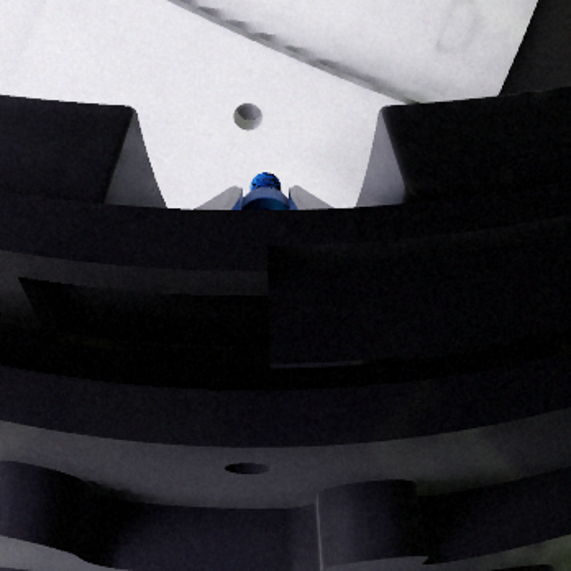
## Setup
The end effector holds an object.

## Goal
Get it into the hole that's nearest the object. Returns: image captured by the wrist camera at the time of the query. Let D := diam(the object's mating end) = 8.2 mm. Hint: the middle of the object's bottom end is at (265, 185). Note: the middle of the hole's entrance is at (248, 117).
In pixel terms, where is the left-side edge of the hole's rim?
(233, 115)
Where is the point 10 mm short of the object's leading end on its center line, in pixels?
(265, 197)
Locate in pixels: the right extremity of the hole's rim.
(262, 118)
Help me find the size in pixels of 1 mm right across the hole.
3.2
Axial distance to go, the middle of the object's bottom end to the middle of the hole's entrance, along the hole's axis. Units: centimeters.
Unclear when looking along the axis: about 1.70 to 4.00 cm. A side view would settle it.
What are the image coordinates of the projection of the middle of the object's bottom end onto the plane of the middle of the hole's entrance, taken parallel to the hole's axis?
(267, 147)
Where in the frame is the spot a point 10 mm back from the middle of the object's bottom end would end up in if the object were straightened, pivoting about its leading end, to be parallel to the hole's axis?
(265, 198)
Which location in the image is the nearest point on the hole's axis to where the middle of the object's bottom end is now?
(242, 149)
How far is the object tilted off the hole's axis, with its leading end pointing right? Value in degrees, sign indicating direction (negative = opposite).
0
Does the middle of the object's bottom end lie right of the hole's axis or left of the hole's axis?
right
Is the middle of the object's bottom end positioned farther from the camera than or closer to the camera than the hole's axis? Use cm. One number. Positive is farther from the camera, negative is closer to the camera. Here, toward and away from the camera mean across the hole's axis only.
+0.98
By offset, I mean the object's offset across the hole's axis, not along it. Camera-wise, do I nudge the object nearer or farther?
nearer
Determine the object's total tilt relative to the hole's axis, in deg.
2
